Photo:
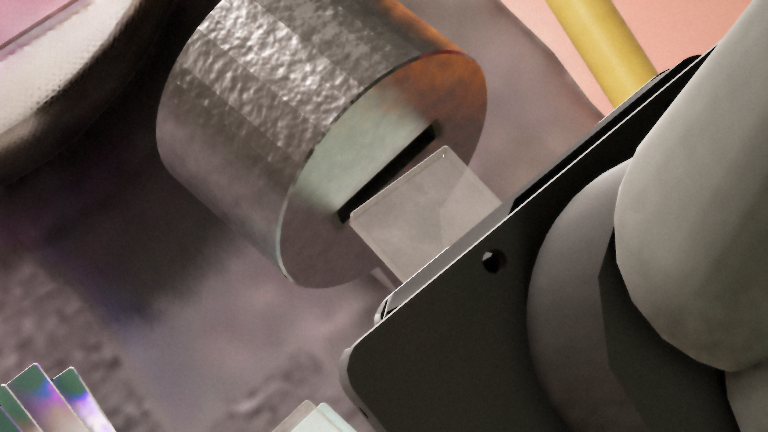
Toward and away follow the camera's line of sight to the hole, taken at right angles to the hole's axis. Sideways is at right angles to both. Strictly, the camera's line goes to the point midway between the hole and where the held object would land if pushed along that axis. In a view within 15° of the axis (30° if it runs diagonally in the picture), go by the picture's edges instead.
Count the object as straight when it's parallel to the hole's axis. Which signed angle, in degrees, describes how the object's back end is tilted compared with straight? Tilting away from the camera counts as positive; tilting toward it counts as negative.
+10°
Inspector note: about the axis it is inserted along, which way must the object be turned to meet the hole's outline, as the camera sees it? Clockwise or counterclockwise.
counterclockwise
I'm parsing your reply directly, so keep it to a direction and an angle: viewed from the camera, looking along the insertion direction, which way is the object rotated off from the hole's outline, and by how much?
clockwise 9°
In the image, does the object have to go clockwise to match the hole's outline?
No.
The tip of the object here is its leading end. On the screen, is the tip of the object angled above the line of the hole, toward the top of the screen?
Yes
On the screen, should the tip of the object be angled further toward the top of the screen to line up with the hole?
No
